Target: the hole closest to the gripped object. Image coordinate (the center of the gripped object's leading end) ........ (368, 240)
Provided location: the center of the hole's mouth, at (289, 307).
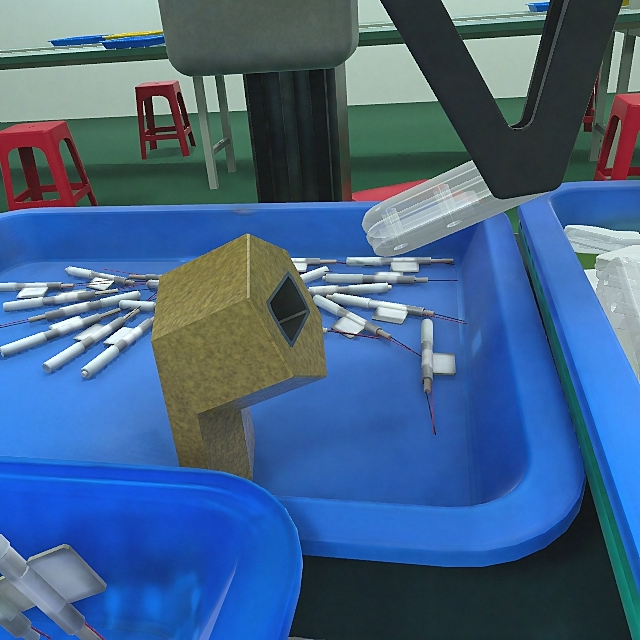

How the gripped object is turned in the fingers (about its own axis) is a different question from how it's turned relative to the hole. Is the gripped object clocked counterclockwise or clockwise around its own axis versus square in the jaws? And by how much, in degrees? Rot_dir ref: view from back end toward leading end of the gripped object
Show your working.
Across its leading end, its midline runs from (362, 222) to (375, 257)
Square in the fingers, that would run from (360, 222) to (376, 257)
So it's rolled about 23° clockwise
Answer: 23 degrees clockwise

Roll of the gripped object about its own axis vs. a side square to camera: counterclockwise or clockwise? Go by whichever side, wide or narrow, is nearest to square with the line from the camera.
Clockwise

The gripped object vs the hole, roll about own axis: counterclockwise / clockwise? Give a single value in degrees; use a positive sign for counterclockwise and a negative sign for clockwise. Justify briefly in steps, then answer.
Across its leading end, its midline runs from (362, 222) to (375, 257)
Matched to the hole, that would run from (360, 223) to (376, 256)
So it's rolled about 27° clockwise
Answer: -27

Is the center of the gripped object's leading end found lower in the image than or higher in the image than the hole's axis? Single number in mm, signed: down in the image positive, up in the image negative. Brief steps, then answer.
Leading end at (368, 240), hole at (289, 307)
Gap along the axis ≈ 28.0 mm
Pushed straight in, it lands at (278, 280)
Its miss has a component of 29.0 px up in the image
Scale that way ≈ 3.58 px/mm
Offset = 29.0 / 3.58 = 8.1 mm
Answer: -8.1

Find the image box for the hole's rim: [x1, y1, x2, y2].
[268, 274, 308, 343]

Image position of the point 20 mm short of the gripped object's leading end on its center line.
(439, 208)

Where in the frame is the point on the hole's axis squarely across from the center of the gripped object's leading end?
(380, 268)
